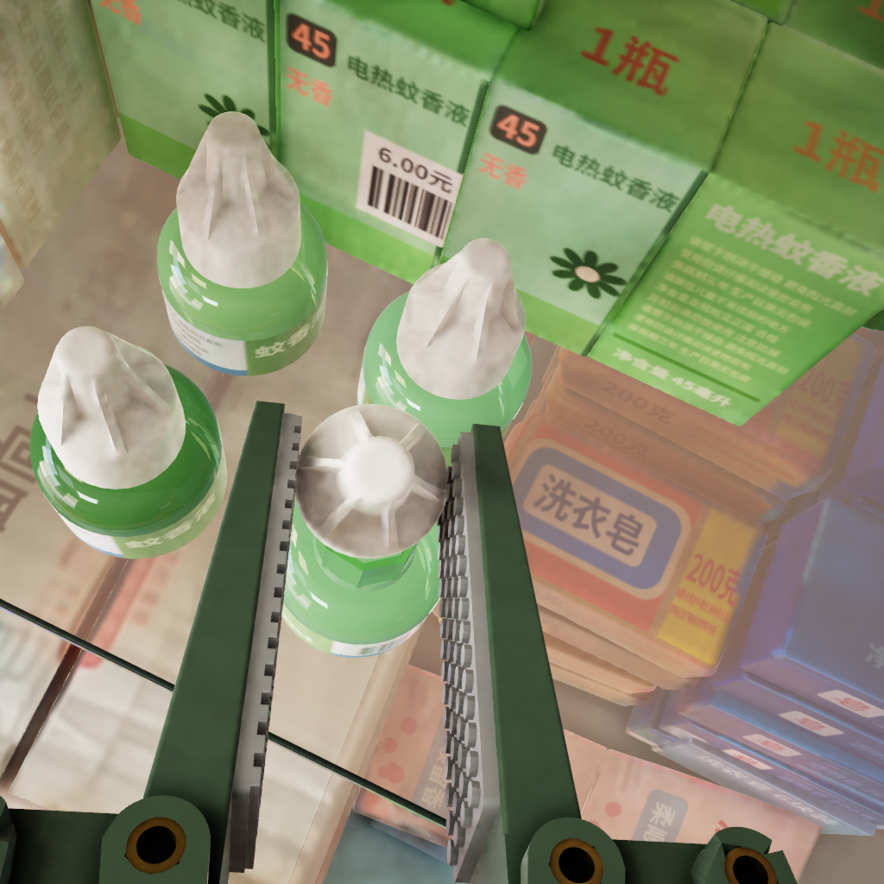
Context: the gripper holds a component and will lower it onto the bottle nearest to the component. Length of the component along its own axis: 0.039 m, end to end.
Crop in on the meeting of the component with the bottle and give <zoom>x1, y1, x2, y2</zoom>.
<zoom>200, 290, 560, 650</zoom>
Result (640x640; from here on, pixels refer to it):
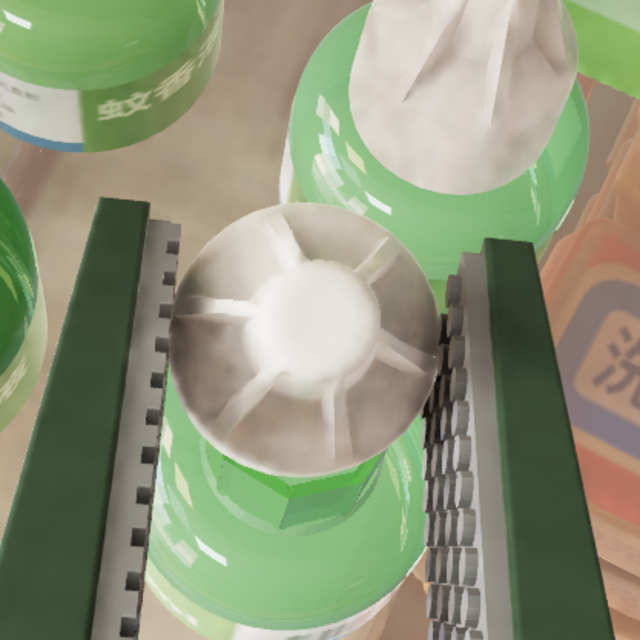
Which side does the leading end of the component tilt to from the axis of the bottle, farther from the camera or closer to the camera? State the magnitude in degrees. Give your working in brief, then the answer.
Leading end at (298, 347)
30 mm back along its center line: (314, 327)
If it were straight, that would be at (324, 246)
The difference has a component of 77.1 px closer to the camera
At about 10.68 px/mm, that's 77.1 / 10.68 = 7.2 mm
Its back end leans asin(7.2 / 30) = 14° that way, so its leading end points farther from the camera
Answer: 14° farther
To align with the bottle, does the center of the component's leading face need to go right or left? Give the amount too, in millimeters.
2.2 mm right
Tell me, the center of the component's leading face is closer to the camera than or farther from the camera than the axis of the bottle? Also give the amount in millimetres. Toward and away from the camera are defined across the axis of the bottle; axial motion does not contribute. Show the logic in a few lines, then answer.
Leading end at (298, 347), bottle at (305, 402)
Gap along the axis ≈ 10.3 mm
Pushed straight on, it lands at (291, 374)
Its miss has a component of 23.4 px farther from the camera
Scale that way ≈ 8.78 px/mm
Offset = 23.4 / 8.78 = 2.7 mm
Answer: 2.7 mm farther
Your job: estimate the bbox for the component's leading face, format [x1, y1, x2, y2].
[168, 219, 427, 476]
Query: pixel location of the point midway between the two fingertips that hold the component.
(304, 331)
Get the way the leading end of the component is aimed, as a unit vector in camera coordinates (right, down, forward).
[-0.12, 0.10, 0.99]
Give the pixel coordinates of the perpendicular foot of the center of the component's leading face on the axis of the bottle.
(313, 376)
